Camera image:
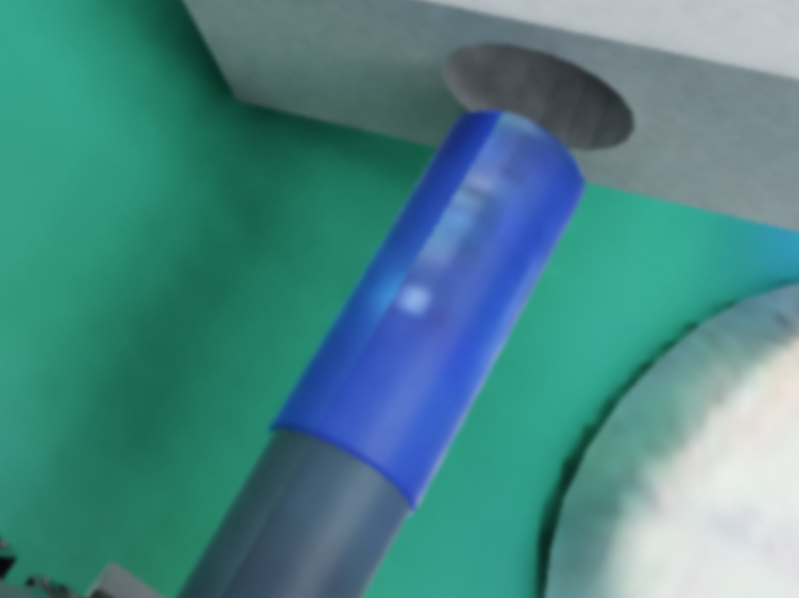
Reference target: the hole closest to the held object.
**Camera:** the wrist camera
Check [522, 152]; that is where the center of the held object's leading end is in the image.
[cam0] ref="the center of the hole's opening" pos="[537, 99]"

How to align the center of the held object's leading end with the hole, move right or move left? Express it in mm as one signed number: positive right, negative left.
0
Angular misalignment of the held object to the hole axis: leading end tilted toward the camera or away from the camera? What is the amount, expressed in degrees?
4° away
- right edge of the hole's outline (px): [632, 132]
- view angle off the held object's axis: 62°
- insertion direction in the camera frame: [0.33, -0.91, 0.25]
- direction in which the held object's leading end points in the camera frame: [0.47, -0.83, 0.32]
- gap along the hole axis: 7 mm
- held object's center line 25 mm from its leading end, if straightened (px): [449, 356]
